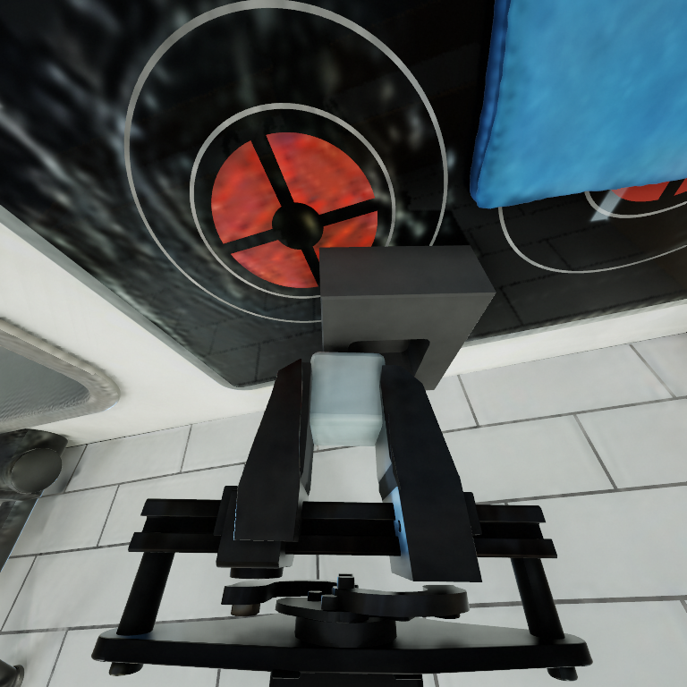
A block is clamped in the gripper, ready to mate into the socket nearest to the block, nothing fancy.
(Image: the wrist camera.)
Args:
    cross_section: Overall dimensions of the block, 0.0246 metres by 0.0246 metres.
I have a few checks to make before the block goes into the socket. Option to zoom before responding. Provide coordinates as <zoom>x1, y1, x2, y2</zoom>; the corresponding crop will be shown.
<zoom>230, 170, 510, 450</zoom>
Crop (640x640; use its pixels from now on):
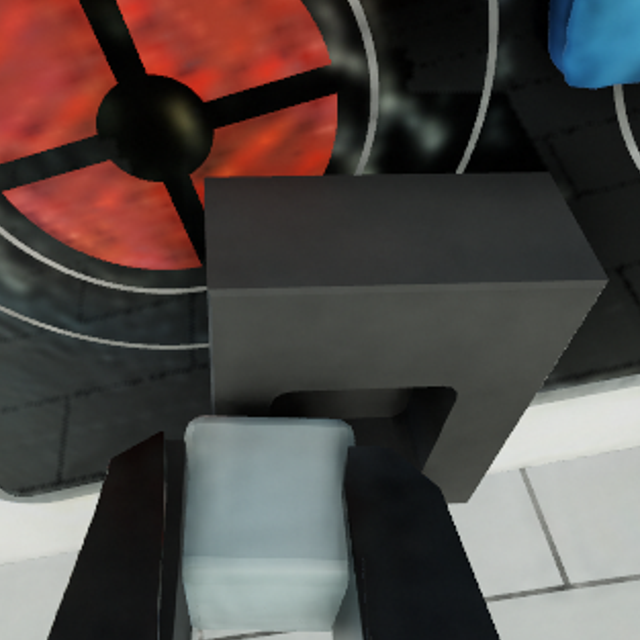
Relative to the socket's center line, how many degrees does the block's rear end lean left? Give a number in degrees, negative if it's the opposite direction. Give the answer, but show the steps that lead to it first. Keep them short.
Leading end at (267, 454)
20 mm back along its center line: (266, 576)
If it were straight, that would be at (278, 575)
The difference has a component of 11.5 px left
At about 7.03 px/mm, that's 11.5 / 7.03 = 1.6 mm
Its rear end leans asin(1.6 / 20) = 5° that way, so its leading end points right
Answer: +5
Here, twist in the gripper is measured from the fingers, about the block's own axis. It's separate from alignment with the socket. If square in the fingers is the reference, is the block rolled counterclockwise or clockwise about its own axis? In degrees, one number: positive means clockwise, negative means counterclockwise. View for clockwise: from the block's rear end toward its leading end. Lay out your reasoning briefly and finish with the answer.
Across its leading end, its midline runs from (191, 452) to (342, 456)
Square in the fingers, that would run from (191, 452) to (342, 456)
So it's rolled about 0°
Answer: 0
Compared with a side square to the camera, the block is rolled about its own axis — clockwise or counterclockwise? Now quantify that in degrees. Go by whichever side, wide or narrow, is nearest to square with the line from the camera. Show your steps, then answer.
Across its leading end, its midline runs from (191, 452) to (342, 456)
Square to the camera, that would run from (191, 454) to (343, 454)
So it's rolled about 2° clockwise
Answer: Clockwise, 2°
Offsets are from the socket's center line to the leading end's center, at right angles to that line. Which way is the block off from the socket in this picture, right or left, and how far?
Left, 14.5 mm
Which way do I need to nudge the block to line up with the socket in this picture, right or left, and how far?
Right, 14.5 mm
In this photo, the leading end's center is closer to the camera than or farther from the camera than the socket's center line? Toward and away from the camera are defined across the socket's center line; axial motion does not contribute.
Closer
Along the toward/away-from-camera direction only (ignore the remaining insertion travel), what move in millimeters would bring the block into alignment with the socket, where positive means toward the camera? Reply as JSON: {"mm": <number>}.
{"mm": -7.9}
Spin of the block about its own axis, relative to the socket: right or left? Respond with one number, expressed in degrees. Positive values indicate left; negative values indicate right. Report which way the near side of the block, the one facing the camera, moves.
0
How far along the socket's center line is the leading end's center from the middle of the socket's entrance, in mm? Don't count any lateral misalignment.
5.2 mm
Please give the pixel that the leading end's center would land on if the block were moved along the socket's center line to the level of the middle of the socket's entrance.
(264, 427)
